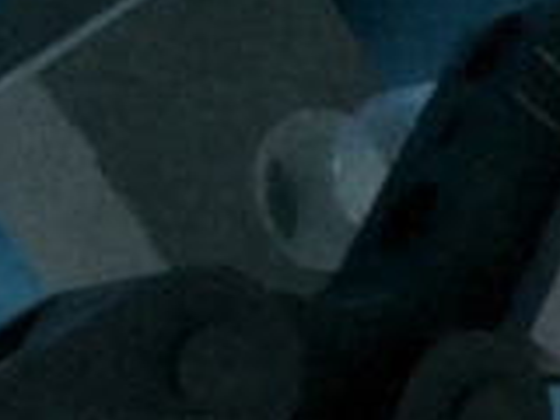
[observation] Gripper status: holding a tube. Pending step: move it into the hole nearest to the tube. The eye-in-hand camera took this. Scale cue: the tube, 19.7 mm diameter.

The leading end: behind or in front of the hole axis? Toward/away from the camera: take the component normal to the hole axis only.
In front

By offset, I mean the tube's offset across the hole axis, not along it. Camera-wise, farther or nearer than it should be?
Nearer

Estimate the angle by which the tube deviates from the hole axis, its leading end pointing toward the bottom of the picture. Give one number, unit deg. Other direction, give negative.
-3

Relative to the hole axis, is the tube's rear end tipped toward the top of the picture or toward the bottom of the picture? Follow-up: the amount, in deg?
Down, 3°

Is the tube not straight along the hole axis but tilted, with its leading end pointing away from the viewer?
Yes

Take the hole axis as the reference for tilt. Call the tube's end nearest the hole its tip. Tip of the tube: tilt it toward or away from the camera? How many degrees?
Toward, 10°
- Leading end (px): [398, 169]
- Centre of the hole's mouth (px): [324, 188]
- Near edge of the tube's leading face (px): [331, 183]
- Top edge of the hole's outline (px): [309, 116]
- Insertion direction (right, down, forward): [-0.60, 0.09, 0.80]
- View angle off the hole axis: 35°
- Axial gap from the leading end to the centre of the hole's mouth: 21.4 mm
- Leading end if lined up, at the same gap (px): [417, 168]
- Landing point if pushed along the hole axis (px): [307, 189]
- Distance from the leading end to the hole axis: 3.0 mm
